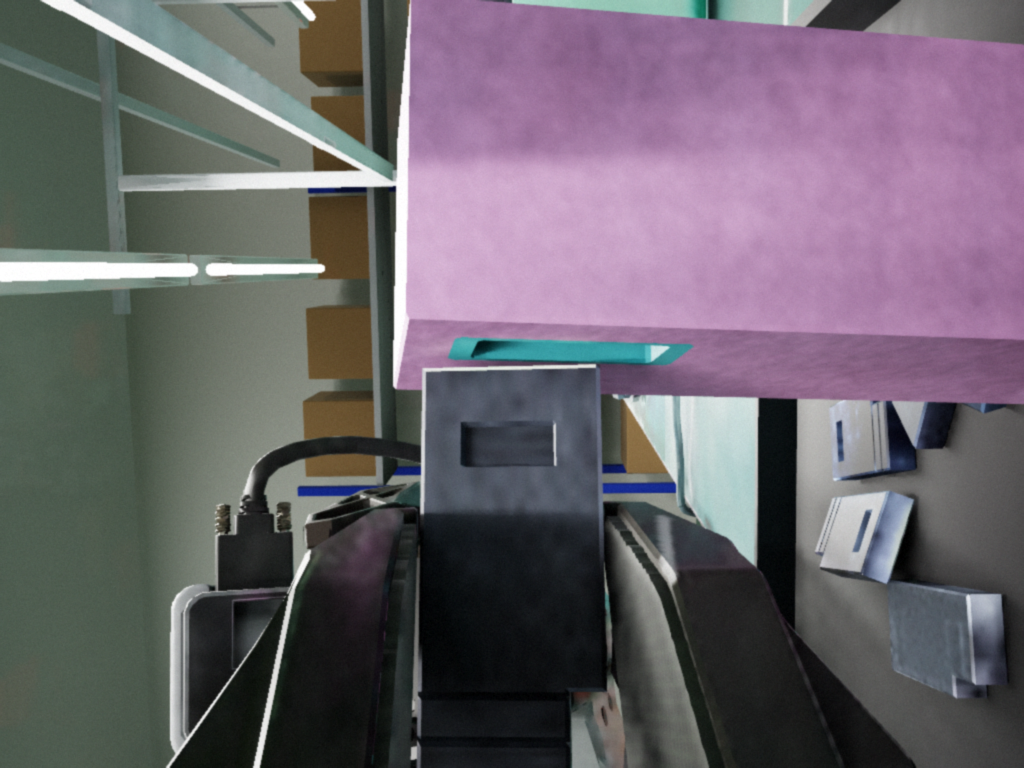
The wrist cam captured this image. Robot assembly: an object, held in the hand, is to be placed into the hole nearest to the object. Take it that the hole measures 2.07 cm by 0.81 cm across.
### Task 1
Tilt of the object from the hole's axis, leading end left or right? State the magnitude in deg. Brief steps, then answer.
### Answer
Leading end at (512, 371)
30 mm back along its center line: (513, 658)
If it were straight, that would be at (514, 658)
The difference has a component of 0.6 px left
At about 9.79 px/mm, that's 0.6 / 9.79 = 0.1 mm
Its back end leans asin(0.1 / 30) = 0° that way
Final answer: 0°

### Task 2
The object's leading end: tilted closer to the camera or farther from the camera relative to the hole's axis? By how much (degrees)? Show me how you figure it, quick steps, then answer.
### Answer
Leading end at (512, 371)
30 mm back along its center line: (513, 658)
If it were straight, that would be at (514, 658)
The difference has a component of 0.0 px farther from the camera
At about 0.67 px/mm, that's 0.0 / 0.67 = 0.0 mm
Its back end leans asin(0.0 / 30) = 0° that way
Final answer: 0°

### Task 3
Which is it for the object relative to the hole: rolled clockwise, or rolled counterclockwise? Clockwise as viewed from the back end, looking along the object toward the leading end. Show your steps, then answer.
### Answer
Across its leading end, its midline runs from (426, 373) to (599, 369)
Matched to the hole, that would run from (425, 369) to (597, 374)
So it's rolled about 13° counterclockwise
Final answer: counterclockwise

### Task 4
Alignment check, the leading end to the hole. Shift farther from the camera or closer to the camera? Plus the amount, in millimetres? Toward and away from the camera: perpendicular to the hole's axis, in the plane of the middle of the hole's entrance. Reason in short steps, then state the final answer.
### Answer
Leading end at (512, 371), hole at (568, 352)
Gap along the axis ≈ 2.3 mm
Pushed straight in, it lands at (512, 351)
Its miss has a component of 1.5 px closer to the camera
Scale that way ≈ 2.16 px/mm
Offset = 1.5 / 2.16 = 0.7 mm
Final answer: farther, 0.7 mm

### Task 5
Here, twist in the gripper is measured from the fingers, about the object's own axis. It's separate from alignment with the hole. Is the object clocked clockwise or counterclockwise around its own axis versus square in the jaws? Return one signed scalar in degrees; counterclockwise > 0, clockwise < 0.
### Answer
8

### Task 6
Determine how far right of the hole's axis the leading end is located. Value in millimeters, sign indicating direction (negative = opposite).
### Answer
-6.1

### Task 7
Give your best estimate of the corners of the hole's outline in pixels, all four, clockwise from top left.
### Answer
(478, 340), (671, 346), (649, 363), (469, 358)

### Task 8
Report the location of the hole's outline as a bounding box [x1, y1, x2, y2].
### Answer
[469, 340, 671, 363]

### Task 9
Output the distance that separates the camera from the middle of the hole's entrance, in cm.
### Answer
11.0 cm
